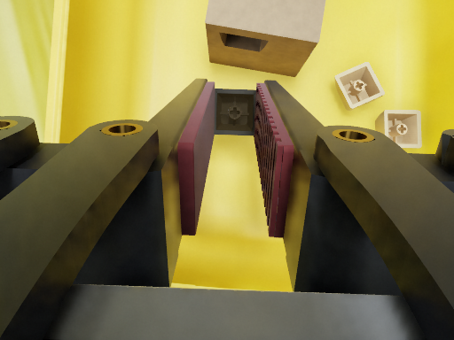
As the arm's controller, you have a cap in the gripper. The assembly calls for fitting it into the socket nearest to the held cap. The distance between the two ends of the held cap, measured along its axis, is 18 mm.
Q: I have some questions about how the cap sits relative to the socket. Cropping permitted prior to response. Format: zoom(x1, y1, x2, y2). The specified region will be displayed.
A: zoom(170, 0, 320, 150)
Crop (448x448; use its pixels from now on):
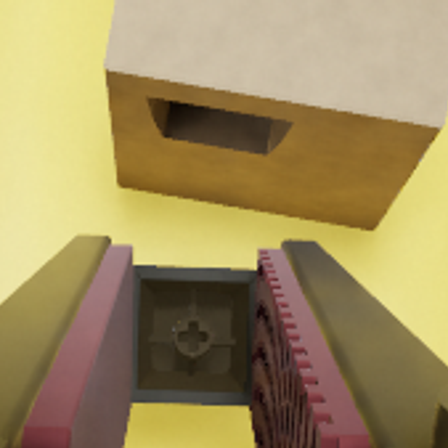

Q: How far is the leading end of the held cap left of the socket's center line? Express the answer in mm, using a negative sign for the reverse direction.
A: -0.3

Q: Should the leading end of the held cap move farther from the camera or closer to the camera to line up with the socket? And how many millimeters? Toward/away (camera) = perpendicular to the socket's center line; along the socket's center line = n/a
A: Farther, 0.6 mm

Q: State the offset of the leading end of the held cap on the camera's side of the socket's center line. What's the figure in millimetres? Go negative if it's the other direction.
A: 0.6

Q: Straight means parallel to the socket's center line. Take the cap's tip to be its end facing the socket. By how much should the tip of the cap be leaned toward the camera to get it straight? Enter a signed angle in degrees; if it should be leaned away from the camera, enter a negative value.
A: -5°

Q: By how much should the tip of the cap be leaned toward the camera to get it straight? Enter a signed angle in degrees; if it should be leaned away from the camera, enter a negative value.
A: -5°

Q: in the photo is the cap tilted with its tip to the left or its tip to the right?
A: left

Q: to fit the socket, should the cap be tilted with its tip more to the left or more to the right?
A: right

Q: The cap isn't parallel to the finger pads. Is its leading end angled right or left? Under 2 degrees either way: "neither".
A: neither
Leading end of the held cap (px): (194, 272)
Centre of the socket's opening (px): (217, 128)
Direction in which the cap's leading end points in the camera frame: [0.03, -1.00, -0.03]
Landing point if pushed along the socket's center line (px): (220, 127)
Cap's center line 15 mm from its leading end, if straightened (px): (175, 380)
